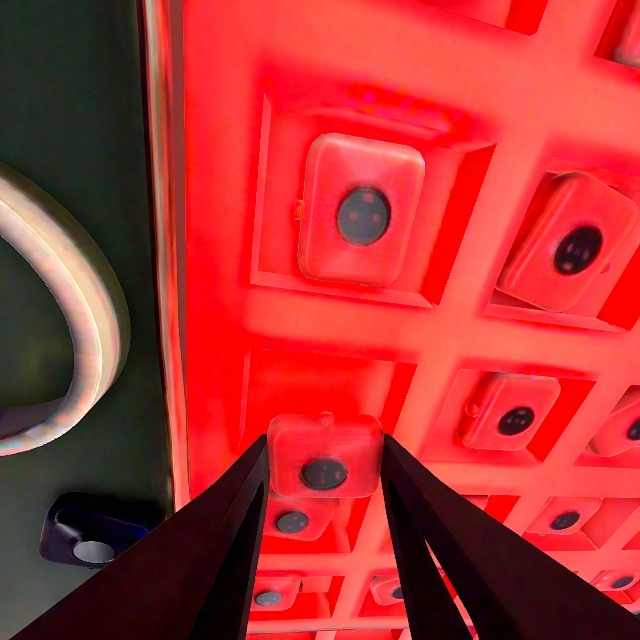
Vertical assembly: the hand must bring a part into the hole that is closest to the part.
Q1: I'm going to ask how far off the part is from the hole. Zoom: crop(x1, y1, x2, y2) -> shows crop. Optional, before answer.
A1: crop(170, 300, 500, 630)
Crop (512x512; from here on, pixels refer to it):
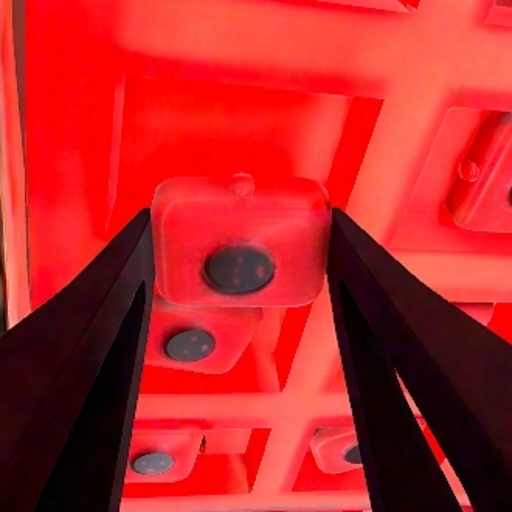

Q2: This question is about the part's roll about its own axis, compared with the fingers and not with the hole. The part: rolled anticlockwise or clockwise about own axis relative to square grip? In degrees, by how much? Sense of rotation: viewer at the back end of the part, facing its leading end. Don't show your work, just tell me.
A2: clockwise, 1°

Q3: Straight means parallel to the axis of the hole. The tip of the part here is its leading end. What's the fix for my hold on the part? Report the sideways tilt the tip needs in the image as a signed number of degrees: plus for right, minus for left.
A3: -5°

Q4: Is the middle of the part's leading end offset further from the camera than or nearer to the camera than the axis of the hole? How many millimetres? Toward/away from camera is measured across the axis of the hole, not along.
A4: further, 14.1 mm

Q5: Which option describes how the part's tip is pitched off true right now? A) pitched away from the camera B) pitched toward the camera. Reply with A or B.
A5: A

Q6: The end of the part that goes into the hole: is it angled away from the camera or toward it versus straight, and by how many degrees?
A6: Away from the camera, 3°

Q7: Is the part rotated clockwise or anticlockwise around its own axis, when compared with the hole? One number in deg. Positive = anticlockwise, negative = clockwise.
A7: 9

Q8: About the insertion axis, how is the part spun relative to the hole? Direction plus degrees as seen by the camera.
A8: CCW 9°

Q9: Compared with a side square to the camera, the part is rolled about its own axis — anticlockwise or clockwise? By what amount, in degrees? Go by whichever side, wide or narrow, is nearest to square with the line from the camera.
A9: clockwise, 2°

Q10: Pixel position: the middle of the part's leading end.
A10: (240, 229)

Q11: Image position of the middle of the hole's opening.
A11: (238, 170)

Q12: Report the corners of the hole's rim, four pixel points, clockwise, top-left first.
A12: (115, 71), (385, 98), (332, 246), (103, 236)

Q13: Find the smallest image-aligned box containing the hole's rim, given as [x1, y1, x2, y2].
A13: [103, 71, 385, 246]

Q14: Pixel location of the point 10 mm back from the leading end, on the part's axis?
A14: (241, 264)

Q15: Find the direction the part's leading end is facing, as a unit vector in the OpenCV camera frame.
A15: [0.00, -0.37, 0.93]

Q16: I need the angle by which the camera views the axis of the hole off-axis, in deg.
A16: 42°

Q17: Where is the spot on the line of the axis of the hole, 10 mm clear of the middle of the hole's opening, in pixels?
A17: (243, 201)

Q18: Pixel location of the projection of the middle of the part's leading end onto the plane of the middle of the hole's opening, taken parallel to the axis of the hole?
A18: (238, 213)

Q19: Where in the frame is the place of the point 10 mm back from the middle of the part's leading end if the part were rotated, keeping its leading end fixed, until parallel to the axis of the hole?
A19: (245, 266)

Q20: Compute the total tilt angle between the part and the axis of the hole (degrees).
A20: 6°
